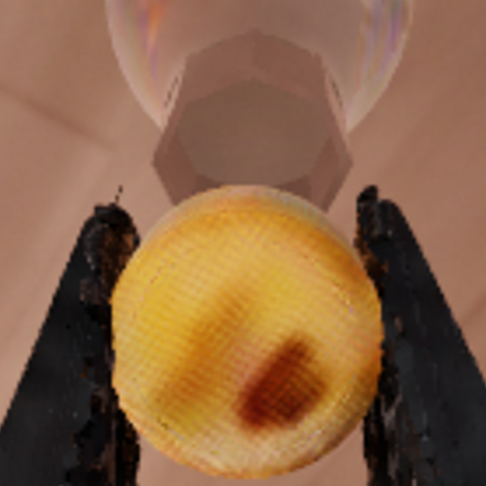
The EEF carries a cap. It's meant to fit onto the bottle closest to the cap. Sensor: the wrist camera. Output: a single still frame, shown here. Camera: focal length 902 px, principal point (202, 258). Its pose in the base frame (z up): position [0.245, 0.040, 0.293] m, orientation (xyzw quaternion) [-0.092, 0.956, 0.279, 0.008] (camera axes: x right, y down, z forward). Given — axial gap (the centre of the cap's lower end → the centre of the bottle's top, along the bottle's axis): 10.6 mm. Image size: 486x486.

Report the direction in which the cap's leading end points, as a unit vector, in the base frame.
[-0.05, 0.33, -0.94]
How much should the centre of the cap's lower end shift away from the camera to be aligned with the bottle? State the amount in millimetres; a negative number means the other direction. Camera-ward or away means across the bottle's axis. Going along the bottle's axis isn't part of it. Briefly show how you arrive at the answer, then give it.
Leading end at (245, 305), bottle at (250, 163)
Gap along the axis ≈ 10.6 mm
Pushed straight on, it lands at (247, 261)
Its miss has a component of 98.4 px away from the camera
Scale that way ≈ 6.38 px/mm
Offset = 98.4 / 6.38 = 15.4 mm
Answer: -15.4
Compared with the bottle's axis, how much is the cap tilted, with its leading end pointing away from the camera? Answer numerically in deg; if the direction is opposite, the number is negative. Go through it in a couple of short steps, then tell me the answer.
Leading end at (245, 305)
10 mm back along its center line: (244, 327)
If it were straight, that would be at (243, 352)
The difference has a component of 21.8 px towards the camera
At about 6.58 px/mm, that's 21.8 / 6.58 = 3.3 mm
Its rear end leans asin(3.3 / 10) = 19° that way, so its leading end points away from the camera
Answer: +19
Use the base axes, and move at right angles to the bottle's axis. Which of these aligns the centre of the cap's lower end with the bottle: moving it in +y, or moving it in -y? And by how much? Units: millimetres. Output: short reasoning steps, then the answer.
Move right ≈ -0.1 mm, along [-0.99, -0.16, 0.00]
Move away from the camera ≈ -15.4 mm, along [-0.16, 0.99, 0.00]
y: -0.1 × -0.16 + -15.4 × 0.99 = -15.2 mm
Answer: -y, 15.2 mm
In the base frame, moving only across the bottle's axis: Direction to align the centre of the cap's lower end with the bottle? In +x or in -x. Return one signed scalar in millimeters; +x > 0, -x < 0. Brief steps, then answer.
Move right ≈ -0.1 mm, along [-0.99, -0.16, 0.00]
Move away from the camera ≈ -15.4 mm, along [-0.16, 0.99, 0.00]
x: -0.1 × -0.99 + -15.4 × -0.16 = 2.6 mm
Answer: +2.6
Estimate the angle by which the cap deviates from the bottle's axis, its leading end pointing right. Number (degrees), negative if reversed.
0
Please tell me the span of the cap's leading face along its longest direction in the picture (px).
243 px
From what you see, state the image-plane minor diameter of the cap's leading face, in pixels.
232 px
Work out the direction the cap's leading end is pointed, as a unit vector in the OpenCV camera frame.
[0.06, -0.22, 0.97]
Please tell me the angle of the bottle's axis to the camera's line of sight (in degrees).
26 degrees
